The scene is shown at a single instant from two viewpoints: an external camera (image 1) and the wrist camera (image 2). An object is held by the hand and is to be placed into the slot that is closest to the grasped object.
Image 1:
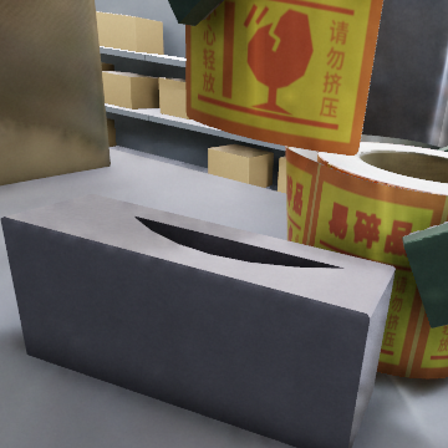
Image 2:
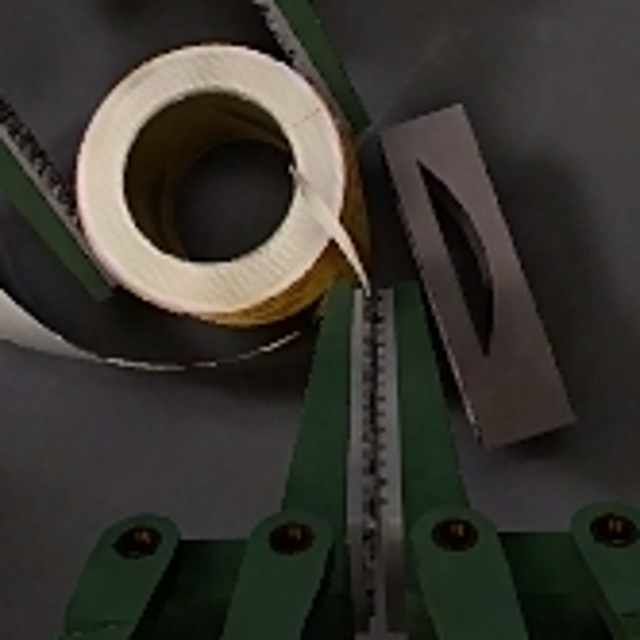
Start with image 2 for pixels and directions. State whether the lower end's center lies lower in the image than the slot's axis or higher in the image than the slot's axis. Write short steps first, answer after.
Lower end at (358, 312), slot at (467, 252)
Gap along the axis ≈ 19.4 mm
Pushed straight in, it lands at (363, 316)
Its miss has a component of 63.3 px toward the bottom of the picture
Scale that way ≈ 4.0 px/mm
Offset = 63.3 / 4.0 = 15.8 mm
Answer: lower
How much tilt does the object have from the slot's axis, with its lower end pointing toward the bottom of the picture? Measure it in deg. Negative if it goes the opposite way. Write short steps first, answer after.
Lower end at (358, 312)
50 mm back along its center line: (347, 285)
If it were straight, that would be at (343, 297)
The difference has a component of 11.7 px toward the top of the picture
At about 5.41 px/mm, that's 11.7 / 5.41 = 2.2 mm
Its top leans asin(2.2 / 50) = 3° that way, so its lower end points toward the bottom of the picture
Answer: 3
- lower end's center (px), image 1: (262, 137)
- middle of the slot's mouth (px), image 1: (222, 247)
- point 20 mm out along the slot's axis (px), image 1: (223, 156)
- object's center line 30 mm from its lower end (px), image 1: (270, 12)
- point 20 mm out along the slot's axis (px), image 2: (471, 242)
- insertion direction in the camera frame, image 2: [0.09, 0.16, 0.98]
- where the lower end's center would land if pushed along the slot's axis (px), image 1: (258, 206)
